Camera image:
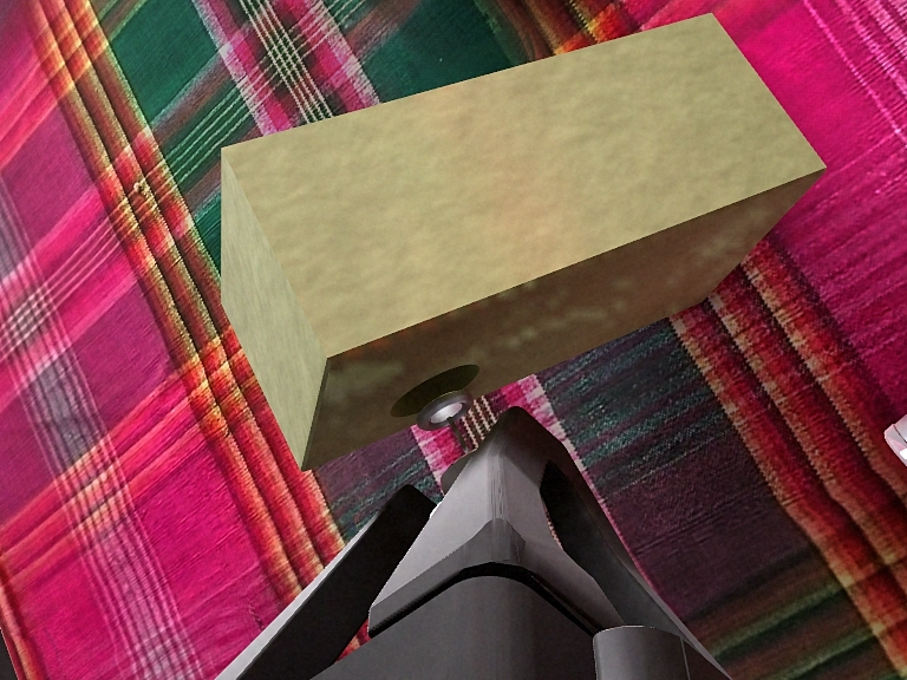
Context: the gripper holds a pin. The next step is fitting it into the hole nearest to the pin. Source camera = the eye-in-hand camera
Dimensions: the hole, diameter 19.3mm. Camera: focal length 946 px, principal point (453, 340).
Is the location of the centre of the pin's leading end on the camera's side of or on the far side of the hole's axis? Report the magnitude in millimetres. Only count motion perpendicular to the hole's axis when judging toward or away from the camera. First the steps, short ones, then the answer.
Leading end at (441, 403), hole at (435, 391)
Gap along the axis ≈ 0.7 mm
Pushed straight in, it lands at (439, 400)
Its miss has a component of 10.6 px away from the camera
Scale that way ≈ 1.31 px/mm
Offset = 10.6 / 1.31 = 8.1 mm
Answer: 8.1 mm to the far side

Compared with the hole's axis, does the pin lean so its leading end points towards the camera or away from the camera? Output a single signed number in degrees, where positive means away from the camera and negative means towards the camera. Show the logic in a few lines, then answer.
If it were straight, the pin would be seen about 76° from end-on
It's seen about 70° from end-on
Its rear end leans 76 - 70 = 6° towards the camera, so its leading end points away from the camera
Answer: 6

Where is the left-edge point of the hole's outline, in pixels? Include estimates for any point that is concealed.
(390, 415)

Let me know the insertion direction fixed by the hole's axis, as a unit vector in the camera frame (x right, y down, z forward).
[-0.46, -0.83, 0.30]

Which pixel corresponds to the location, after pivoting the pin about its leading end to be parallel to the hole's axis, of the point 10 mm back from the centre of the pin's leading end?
(464, 447)

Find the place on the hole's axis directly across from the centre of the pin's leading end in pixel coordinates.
(436, 394)
